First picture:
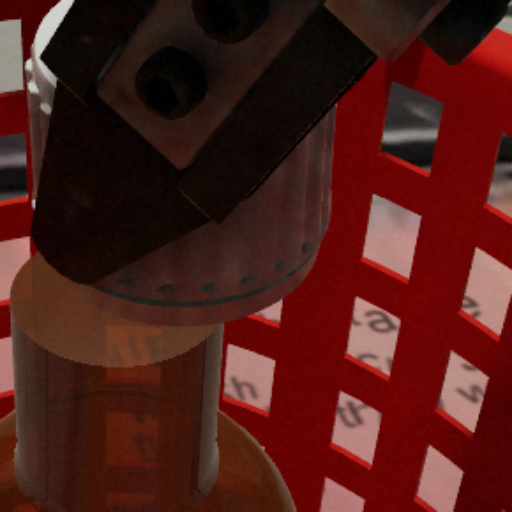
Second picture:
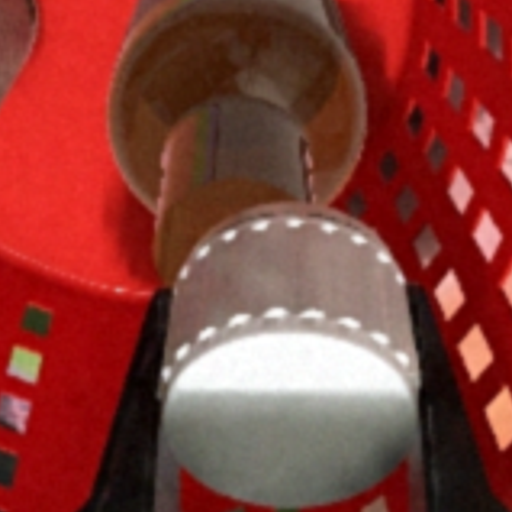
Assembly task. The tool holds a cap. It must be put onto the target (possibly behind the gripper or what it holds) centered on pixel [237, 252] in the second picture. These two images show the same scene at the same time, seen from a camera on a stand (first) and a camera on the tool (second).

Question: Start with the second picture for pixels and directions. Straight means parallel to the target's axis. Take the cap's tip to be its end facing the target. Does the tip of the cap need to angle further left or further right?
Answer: Further left
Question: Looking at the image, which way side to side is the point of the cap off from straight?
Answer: Right
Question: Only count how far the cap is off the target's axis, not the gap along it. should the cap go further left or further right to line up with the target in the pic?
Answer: further left
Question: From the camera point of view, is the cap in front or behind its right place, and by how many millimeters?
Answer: Behind, 3.7 mm
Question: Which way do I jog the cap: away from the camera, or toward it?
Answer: toward
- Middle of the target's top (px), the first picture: (118, 294)
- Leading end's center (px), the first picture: (183, 234)
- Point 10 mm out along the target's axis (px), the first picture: (119, 223)
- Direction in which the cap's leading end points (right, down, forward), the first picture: [-0.05, 0.74, 0.67]
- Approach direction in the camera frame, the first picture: [-0.08, 0.78, 0.63]
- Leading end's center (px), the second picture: (290, 295)
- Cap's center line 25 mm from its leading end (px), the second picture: (289, 428)
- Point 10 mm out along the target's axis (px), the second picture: (237, 296)
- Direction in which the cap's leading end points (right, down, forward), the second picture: [0.03, -0.64, 0.77]
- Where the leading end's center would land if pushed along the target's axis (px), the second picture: (288, 270)
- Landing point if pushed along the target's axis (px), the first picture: (181, 273)
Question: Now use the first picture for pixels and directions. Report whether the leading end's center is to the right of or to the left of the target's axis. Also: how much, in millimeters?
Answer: Right, 7.0 mm
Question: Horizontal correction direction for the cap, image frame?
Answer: left
